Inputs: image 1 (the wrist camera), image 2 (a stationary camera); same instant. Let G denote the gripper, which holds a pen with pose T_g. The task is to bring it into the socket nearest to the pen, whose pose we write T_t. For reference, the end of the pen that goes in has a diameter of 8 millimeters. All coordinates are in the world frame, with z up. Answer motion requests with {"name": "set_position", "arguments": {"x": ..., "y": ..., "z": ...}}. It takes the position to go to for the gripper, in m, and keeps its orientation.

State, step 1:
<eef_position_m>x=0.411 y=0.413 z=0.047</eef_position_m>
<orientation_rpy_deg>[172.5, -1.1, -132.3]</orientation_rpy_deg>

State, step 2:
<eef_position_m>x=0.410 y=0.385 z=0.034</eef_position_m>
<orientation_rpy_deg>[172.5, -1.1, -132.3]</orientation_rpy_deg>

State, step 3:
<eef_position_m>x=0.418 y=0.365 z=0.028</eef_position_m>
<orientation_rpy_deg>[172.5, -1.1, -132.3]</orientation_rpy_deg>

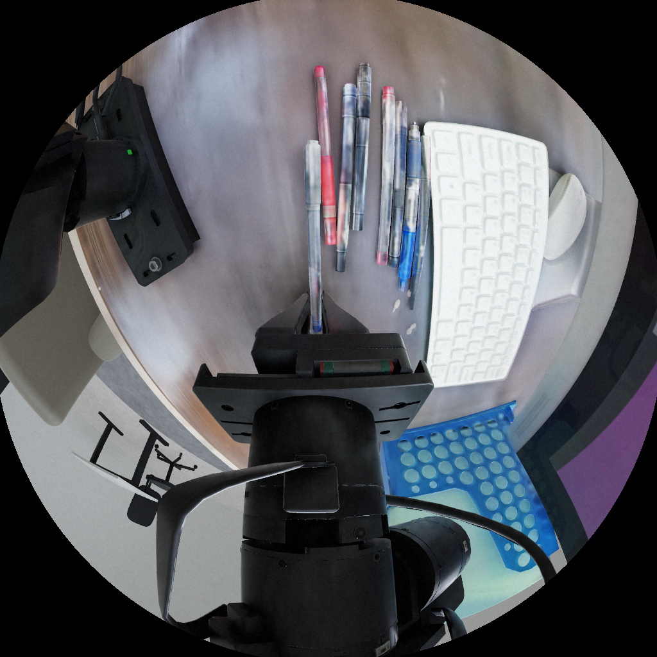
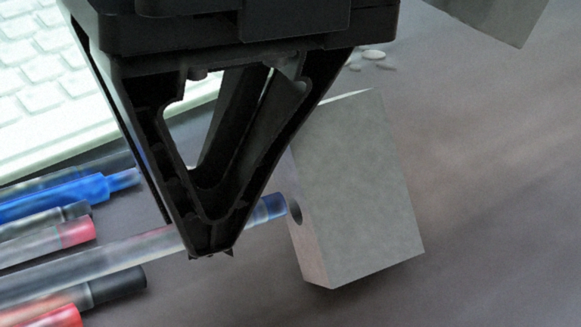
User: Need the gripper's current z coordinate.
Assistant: 0.028
